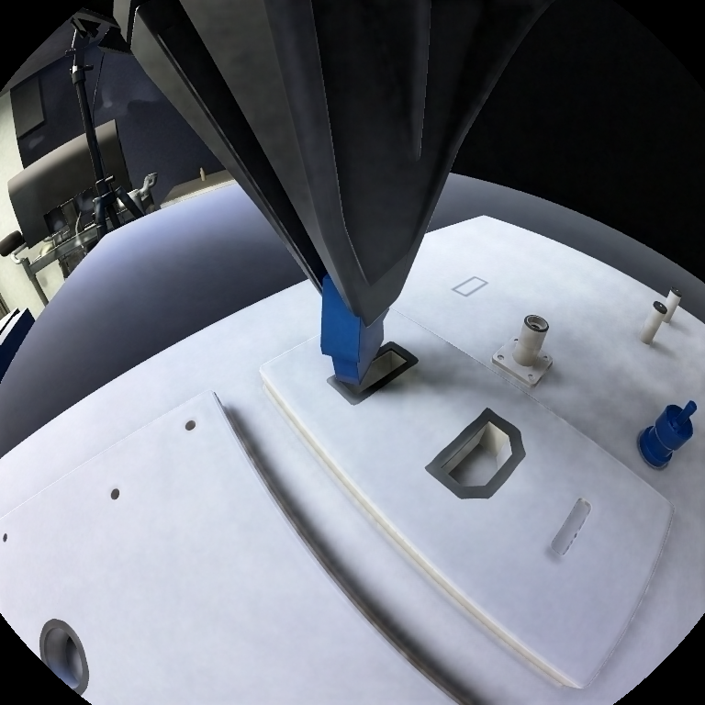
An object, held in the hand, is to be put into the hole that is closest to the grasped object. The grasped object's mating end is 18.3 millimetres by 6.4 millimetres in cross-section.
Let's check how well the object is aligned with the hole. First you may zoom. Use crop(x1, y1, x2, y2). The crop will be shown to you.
crop(260, 250, 440, 430)
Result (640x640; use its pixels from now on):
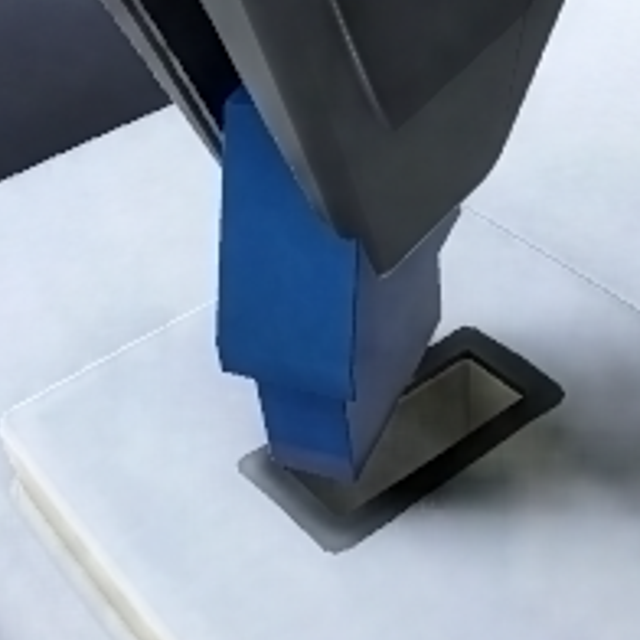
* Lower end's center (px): (362, 385)
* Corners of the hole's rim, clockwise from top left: (278, 463), (466, 348), (530, 393), (338, 520)
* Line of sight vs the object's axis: 46 degrees
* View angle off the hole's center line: 44 degrees
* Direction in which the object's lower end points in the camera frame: [0.10, 0.73, 0.67]
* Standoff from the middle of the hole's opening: 5 mm
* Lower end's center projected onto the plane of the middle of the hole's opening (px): (365, 429)
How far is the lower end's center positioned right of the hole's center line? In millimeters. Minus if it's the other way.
-3
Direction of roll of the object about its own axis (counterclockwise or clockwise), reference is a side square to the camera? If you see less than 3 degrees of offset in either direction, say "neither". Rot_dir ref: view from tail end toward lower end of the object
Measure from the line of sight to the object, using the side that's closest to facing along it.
Clockwise
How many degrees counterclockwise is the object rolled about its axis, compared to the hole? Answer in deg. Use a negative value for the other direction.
29
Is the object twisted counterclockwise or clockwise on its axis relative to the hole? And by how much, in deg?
29 degrees counterclockwise
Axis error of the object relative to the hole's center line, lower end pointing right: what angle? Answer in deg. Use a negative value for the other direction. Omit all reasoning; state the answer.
1
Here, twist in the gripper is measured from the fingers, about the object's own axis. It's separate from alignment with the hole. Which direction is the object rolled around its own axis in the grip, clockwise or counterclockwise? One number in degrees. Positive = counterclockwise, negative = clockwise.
27
